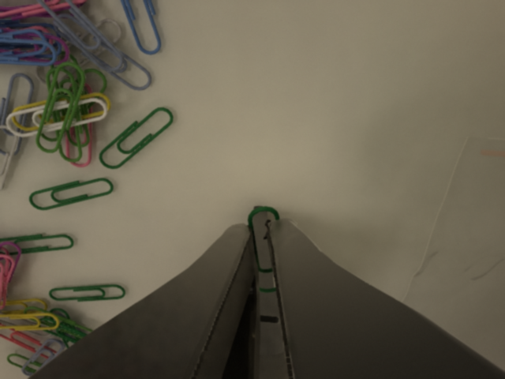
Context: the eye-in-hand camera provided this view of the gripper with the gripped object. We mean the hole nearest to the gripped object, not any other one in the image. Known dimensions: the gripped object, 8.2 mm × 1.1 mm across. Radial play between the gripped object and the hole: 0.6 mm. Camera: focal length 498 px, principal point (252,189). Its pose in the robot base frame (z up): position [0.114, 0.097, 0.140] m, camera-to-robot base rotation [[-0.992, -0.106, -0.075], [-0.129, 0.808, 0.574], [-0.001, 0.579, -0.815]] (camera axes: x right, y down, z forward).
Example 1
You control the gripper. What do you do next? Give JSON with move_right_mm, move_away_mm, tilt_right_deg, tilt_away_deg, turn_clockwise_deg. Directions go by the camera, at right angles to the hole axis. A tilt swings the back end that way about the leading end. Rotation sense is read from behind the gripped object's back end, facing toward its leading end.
{"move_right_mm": -0.9, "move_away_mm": 1.6, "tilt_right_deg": 12, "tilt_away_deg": 11, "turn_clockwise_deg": 8}
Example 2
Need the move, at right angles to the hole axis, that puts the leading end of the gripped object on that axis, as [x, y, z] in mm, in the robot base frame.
[0.6, 0.0, -1.7]
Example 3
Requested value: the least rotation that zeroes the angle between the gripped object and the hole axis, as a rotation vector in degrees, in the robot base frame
[9, 0, -14]
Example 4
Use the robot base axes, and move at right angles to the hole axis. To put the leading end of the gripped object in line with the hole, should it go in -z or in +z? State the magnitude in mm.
1.7 mm -z
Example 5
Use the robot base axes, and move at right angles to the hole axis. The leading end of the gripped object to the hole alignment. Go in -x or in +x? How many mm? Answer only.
0.6 mm +x
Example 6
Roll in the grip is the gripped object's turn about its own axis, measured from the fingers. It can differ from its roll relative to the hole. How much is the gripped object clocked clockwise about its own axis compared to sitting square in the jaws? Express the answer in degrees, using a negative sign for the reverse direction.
-6
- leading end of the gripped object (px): (271,291)
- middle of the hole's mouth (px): (262,318)
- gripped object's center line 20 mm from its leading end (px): (264,241)
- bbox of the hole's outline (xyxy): [245, 313, 278, 323]
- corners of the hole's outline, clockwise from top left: (245,313), (278,316), (278,323), (245,320)
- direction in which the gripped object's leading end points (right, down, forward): [0.11, 0.71, 0.69]
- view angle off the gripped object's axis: 34 degrees
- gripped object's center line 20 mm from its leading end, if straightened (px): (284,232)
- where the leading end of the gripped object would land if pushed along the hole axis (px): (264,323)
